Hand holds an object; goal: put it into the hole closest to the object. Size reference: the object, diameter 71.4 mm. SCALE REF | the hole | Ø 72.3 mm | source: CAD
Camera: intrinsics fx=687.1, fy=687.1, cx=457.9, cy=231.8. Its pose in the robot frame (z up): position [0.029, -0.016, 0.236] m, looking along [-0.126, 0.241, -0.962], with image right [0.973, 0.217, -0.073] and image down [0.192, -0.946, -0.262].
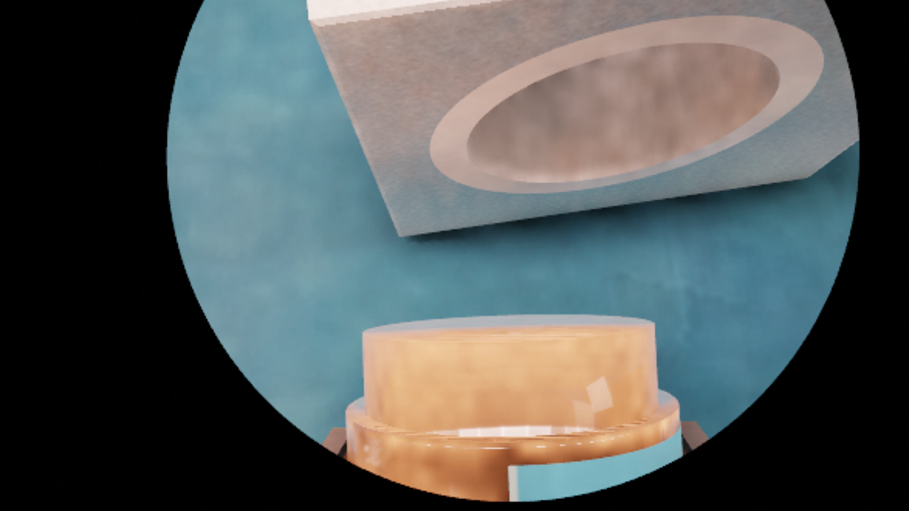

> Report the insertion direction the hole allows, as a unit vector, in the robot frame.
[-0.35, 0.94, 0.00]
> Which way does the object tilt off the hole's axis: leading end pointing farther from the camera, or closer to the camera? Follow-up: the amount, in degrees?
closer, 12°
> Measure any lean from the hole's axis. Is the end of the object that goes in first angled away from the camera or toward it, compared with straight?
toward
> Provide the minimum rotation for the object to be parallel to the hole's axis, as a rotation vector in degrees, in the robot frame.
[-12, -4, 7]
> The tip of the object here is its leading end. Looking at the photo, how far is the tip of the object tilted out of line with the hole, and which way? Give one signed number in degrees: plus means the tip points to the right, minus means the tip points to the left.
8°
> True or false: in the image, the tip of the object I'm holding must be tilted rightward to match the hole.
False
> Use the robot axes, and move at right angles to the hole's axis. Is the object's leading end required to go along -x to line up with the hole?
no
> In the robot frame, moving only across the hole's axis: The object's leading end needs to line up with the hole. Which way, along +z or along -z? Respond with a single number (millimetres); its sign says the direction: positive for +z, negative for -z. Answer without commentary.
-0.4
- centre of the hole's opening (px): [616, 126]
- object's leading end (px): [506, 325]
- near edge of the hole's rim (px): [621, 52]
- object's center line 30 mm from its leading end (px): [511, 463]
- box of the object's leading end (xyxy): [362, 314, 654, 342]
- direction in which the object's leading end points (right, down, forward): [-0.04, -1.00, 0.05]
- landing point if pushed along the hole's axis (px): [477, 148]
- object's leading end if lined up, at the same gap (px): [656, 303]
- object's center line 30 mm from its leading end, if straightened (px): [529, 467]
